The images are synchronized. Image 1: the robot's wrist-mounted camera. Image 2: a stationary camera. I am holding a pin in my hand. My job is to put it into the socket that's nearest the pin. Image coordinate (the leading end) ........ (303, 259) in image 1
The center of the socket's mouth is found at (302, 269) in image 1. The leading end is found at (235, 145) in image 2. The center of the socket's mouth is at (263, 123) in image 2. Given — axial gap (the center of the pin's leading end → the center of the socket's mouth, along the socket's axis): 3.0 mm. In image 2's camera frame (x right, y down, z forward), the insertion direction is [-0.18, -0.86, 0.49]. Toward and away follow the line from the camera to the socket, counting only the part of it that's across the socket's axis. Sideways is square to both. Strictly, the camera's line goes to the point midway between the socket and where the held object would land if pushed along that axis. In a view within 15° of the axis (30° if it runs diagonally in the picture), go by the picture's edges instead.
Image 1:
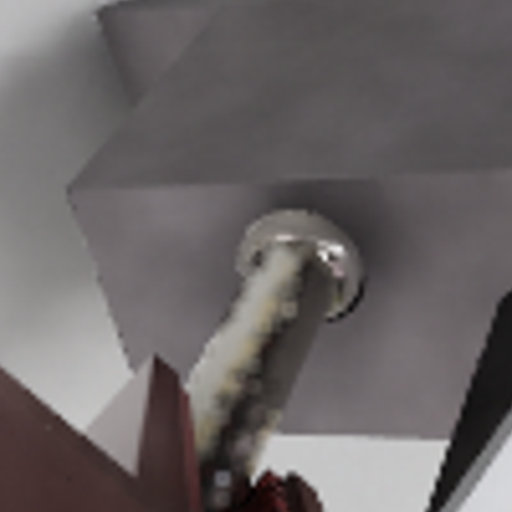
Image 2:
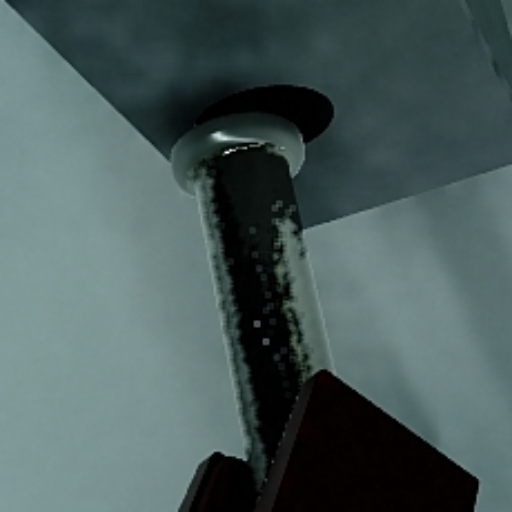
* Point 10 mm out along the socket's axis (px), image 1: (277, 310)
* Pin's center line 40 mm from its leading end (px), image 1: (205, 458)
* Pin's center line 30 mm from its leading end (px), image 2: (280, 364)
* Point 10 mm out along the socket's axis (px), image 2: (277, 192)
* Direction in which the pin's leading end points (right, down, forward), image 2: [-0.20, -0.82, 0.53]
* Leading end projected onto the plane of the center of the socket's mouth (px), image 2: (231, 124)
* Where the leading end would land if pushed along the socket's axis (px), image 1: (310, 247)
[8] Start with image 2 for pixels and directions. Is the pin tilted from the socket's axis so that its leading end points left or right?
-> Left
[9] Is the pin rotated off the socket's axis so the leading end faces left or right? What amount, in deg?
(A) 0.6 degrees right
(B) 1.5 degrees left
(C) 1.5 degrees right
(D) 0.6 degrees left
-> B
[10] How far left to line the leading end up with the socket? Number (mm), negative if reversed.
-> -4
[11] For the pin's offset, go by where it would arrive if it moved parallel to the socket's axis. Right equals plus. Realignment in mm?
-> 4 mm
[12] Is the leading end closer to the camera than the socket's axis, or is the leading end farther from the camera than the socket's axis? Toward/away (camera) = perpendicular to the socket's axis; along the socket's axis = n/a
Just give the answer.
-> Closer
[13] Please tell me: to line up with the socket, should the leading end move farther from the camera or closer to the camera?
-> Farther
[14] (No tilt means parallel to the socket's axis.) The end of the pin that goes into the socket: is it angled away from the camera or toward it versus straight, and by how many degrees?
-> Away from the camera, 3.2°
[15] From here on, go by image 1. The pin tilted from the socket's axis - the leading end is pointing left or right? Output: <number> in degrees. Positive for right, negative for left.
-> -3.5
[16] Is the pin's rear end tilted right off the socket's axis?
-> Yes
